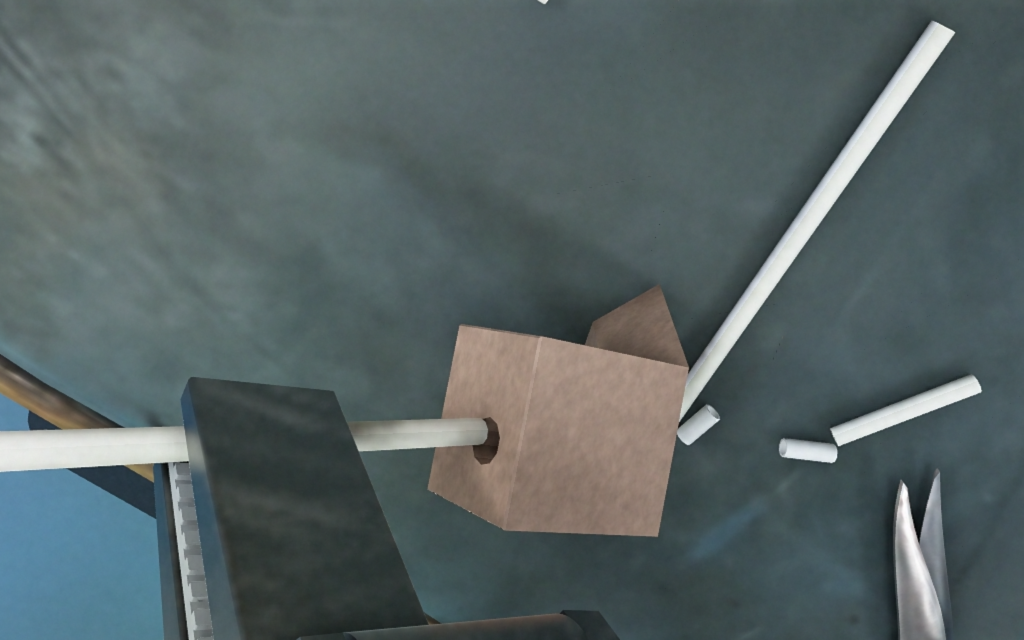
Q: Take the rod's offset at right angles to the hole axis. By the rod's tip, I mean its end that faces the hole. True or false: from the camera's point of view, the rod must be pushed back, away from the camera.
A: False

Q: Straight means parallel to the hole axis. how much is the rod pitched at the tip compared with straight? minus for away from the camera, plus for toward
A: -7°

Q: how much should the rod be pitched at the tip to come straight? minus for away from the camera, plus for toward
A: +7°

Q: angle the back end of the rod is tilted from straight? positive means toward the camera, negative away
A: +7°

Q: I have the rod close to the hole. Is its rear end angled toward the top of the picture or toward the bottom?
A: Bottom

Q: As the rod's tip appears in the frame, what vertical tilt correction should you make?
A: Tip tilted down

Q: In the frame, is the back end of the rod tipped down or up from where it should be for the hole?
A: down

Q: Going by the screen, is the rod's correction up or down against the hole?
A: The correction is down on the screen.

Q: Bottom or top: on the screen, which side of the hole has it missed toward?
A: top
